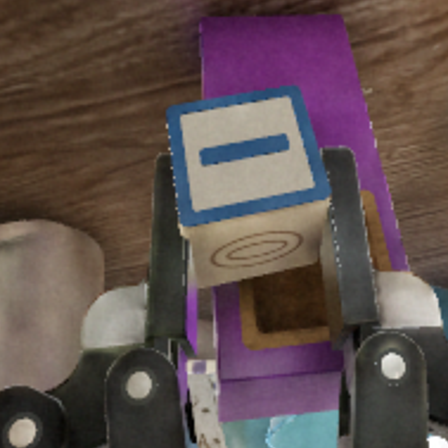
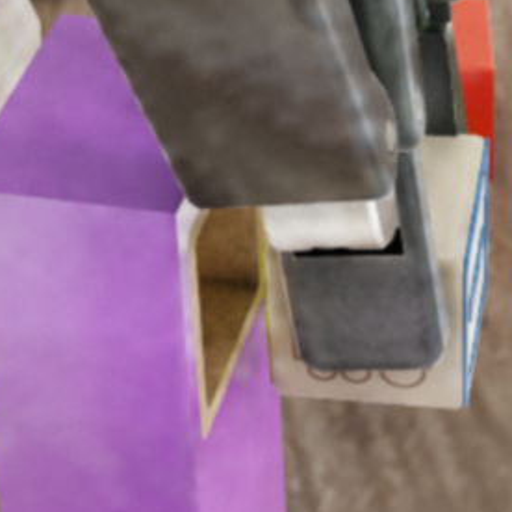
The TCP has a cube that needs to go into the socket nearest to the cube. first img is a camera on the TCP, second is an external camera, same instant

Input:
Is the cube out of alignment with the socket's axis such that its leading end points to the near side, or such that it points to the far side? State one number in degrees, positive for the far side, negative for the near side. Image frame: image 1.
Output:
+0.8
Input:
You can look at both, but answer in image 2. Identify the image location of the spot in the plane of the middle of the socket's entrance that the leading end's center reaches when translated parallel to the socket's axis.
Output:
(259, 256)
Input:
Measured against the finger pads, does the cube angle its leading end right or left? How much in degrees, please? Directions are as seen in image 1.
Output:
Right, 0.9 degrees
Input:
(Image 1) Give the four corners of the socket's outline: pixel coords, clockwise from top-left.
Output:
(245, 208), (363, 201), (391, 322), (256, 333)
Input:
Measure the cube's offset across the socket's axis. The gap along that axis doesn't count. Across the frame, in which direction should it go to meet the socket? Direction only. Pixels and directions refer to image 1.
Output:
right
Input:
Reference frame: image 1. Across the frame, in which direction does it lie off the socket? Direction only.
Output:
left
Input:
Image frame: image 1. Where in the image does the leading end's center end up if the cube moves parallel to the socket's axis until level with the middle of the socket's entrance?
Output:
(244, 229)
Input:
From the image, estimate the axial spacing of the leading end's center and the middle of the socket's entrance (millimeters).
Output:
3 mm
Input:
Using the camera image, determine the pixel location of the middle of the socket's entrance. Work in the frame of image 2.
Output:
(229, 265)
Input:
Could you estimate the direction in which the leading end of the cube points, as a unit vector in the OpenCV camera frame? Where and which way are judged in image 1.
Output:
[-0.02, 0.63, 0.77]
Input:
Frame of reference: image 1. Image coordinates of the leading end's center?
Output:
(245, 222)
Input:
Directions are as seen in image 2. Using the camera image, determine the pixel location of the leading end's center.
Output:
(281, 259)
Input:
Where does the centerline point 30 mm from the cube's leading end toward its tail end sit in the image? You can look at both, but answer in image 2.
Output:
(475, 274)
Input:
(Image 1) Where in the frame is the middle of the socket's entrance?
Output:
(314, 262)
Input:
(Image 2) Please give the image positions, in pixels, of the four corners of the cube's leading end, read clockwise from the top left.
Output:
(292, 122), (301, 270), (269, 396), (258, 247)
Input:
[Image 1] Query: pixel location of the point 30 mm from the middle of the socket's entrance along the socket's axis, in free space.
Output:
(332, 193)
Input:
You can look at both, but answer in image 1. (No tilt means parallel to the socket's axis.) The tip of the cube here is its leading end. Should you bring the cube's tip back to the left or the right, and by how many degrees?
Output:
The left, 4.0°
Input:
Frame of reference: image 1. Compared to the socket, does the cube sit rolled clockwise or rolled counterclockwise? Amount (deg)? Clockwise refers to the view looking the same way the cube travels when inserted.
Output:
Counterclockwise, 5.1 degrees
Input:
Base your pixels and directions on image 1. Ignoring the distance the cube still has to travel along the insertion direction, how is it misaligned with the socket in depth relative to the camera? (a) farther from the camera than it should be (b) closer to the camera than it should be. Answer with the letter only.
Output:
a
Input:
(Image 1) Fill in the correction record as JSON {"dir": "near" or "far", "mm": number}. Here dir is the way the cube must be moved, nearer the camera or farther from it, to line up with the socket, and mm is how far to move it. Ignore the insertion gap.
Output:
{"dir": "near", "mm": 5}
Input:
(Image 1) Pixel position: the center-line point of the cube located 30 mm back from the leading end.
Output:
(240, 146)
